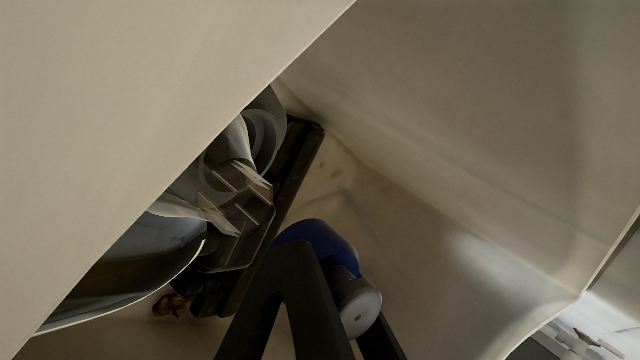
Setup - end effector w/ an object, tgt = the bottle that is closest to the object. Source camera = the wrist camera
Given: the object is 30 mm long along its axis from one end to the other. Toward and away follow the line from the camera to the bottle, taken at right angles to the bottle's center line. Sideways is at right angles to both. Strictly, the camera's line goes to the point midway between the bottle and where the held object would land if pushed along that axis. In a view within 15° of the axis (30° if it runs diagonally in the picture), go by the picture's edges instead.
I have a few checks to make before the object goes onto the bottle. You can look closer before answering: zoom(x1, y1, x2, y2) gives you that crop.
zoom(200, 120, 440, 360)
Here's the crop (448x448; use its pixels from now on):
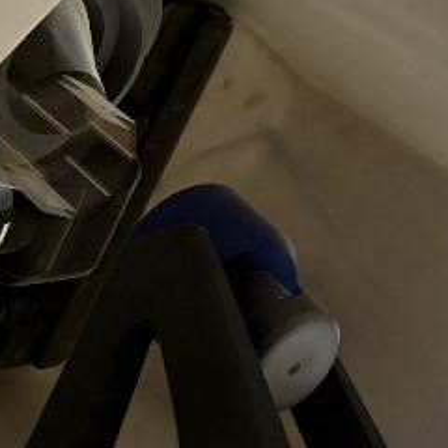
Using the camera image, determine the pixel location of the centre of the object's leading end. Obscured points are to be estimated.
(187, 251)
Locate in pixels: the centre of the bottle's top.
(90, 166)
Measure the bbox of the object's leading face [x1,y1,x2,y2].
[116, 183, 251, 315]
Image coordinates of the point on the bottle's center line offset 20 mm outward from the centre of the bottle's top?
(168, 236)
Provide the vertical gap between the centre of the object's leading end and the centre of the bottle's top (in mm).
17.4
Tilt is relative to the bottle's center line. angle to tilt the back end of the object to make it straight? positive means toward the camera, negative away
-14°
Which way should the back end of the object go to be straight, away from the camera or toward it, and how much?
Away from the camera, 14 degrees.
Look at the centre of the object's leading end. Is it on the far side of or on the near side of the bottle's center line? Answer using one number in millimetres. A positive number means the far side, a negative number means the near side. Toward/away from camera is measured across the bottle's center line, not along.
12.9
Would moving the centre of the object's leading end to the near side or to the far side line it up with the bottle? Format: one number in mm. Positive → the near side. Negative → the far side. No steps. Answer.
12.9
